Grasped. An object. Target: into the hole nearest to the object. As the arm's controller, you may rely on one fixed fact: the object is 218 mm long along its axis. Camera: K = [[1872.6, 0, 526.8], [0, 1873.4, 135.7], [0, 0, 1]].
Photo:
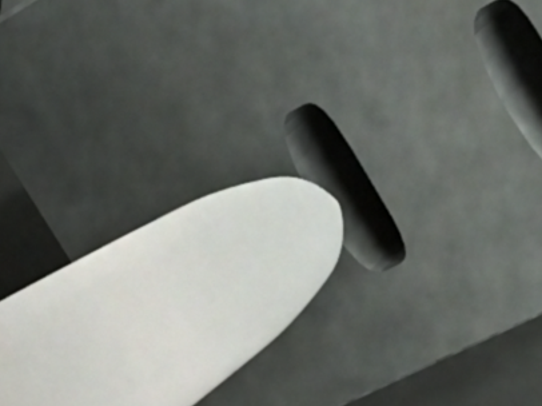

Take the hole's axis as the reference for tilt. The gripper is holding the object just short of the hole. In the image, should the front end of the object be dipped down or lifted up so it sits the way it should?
up
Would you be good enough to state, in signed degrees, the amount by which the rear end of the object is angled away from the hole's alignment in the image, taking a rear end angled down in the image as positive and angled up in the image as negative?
-3°
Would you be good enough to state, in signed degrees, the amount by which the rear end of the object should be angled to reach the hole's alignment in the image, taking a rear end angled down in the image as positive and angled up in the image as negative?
+3°
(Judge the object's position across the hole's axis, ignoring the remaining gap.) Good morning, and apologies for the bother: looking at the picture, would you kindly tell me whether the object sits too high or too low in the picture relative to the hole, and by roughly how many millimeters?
Too high, by 4 mm
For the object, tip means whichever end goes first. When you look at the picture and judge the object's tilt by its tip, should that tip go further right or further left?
The tip should go further left.
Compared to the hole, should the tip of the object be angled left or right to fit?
Left.
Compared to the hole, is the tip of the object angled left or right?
Right.
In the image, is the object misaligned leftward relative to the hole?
No
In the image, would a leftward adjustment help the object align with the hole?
Yes
